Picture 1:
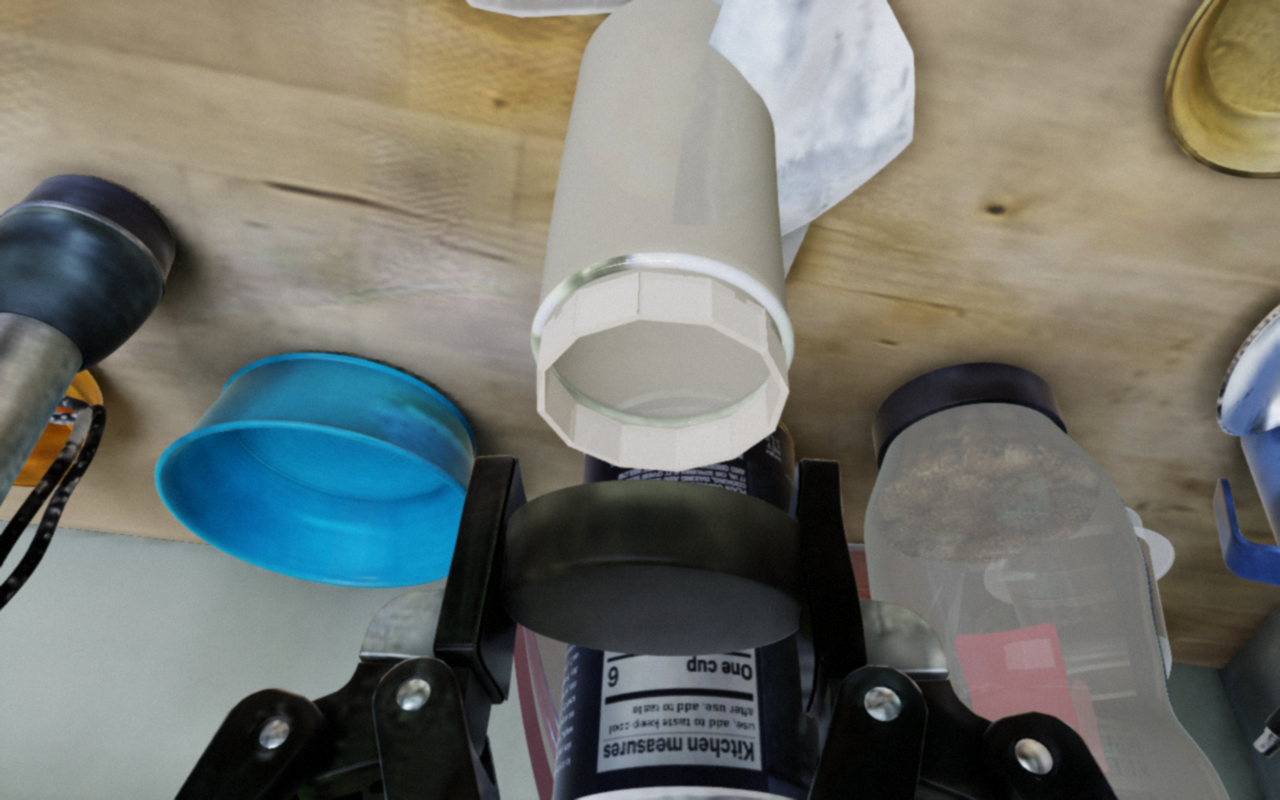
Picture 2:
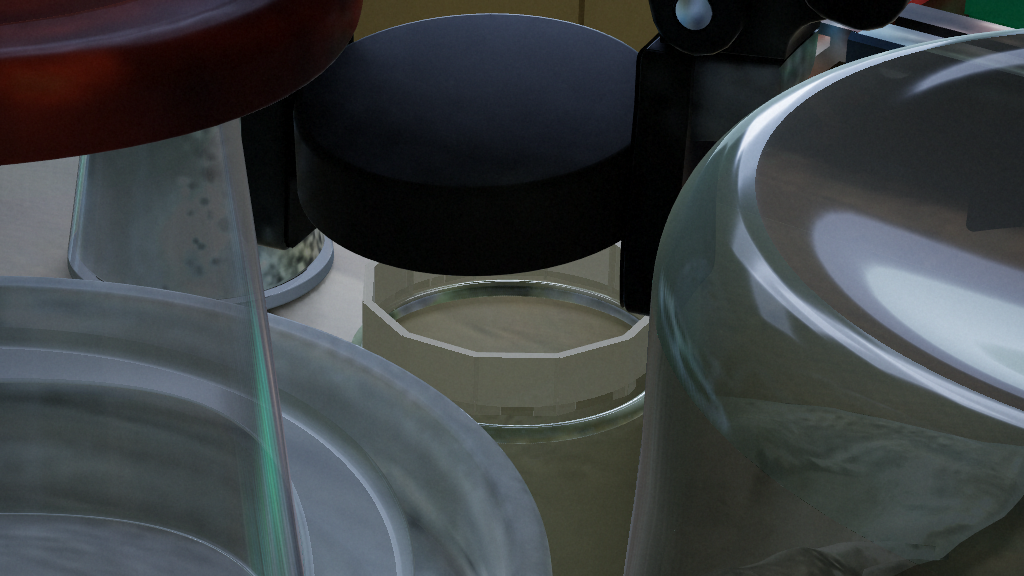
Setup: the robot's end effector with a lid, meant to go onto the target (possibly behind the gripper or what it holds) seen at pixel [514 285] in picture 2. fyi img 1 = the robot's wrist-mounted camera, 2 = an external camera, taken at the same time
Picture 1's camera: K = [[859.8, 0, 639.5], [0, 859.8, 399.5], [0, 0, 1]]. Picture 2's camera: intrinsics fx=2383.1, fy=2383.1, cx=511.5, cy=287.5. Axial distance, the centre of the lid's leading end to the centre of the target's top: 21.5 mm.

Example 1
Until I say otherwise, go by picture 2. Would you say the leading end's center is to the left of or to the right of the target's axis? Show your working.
Leading end at (482, 179), target at (514, 285)
Gap along the axis ≈ 21.5 mm
Pushed straight on, it lands at (479, 317)
Its miss has a component of 33.6 px to the left
Scale that way ≈ 6.98 px/mm
Offset = 33.6 / 6.98 = 4.8 mm
=> Left

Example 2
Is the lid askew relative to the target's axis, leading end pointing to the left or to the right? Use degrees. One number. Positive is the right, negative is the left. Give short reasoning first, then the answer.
Leading end at (482, 179)
10 mm back along its center line: (480, 115)
If it were straight, that would be at (484, 112)
The difference has a component of 3.6 px to the left
At about 7.4 px/mm, that's 3.6 / 7.4 = 0.5 mm
Its back end leans asin(0.5 / 10) = 3° that way, so its leading end points to the right
=> +3

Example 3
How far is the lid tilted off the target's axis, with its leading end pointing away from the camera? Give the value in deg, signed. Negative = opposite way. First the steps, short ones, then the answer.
If it were straight, the lid would be seen about 65° from end-on
It's seen about 59° from end-on
Its back end leans 65 - 59 = 6° nearer to the camera, so its leading end points further from the camera
=> +6

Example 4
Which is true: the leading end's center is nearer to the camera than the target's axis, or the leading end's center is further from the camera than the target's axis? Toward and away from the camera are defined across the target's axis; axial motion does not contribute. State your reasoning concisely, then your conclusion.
Picture 2: leading end at (482, 179), target at (514, 285)
Picture 1: leading end at (655, 541), target at (660, 401)
Let g be the gap along the axis, d the offset away from picture 2's camera, and s the offset to the right in picture 2
s ≈ -4.8 mm
In picture 2 it looks 14.4 mm out along the axis: 0.89 g + 0.46 d = 14.4
In picture 1 it looks 24.0 mm out along the axis: 0.79 g - 0.57 d - 0.24 s = 24.0
Solving: g = 21.5 mm, d = -10.3 mm
=> Nearer
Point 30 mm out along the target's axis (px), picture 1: (656, 553)
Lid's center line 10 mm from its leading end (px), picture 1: (653, 597)
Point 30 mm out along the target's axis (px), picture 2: (519, 93)
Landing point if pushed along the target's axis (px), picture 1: (657, 439)
